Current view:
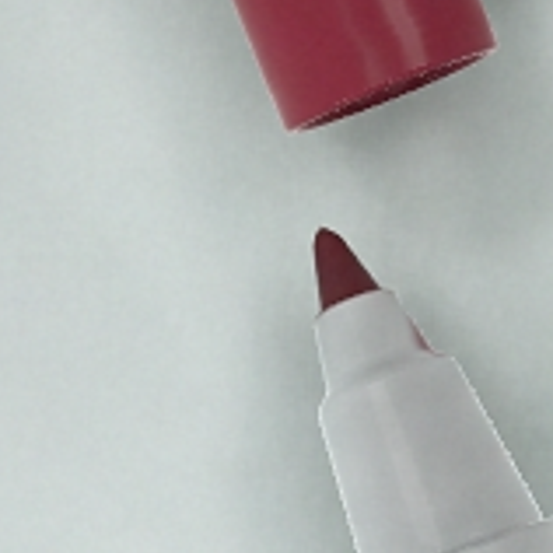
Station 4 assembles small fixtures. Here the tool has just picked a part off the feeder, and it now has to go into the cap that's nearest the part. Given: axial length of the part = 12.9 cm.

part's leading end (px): [319, 224]
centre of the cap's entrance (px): [393, 92]
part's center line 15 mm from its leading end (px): [402, 426]
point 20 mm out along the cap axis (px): [505, 370]
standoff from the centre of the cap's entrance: 0.61 cm
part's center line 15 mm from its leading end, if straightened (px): [405, 426]
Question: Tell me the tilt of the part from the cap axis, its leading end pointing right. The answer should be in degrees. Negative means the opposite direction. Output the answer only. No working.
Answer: 0
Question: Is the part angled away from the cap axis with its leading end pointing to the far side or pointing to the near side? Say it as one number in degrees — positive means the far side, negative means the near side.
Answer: 15
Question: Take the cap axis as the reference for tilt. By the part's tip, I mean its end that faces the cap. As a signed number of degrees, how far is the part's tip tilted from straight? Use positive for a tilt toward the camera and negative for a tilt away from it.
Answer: -15°
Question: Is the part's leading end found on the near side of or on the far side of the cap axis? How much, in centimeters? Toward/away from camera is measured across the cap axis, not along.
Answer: Hard to tell from this view: probably between 1.10 cm to the near side and 0.40 cm to the far side. A closer look or another angle would help.
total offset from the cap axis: 0.83 cm
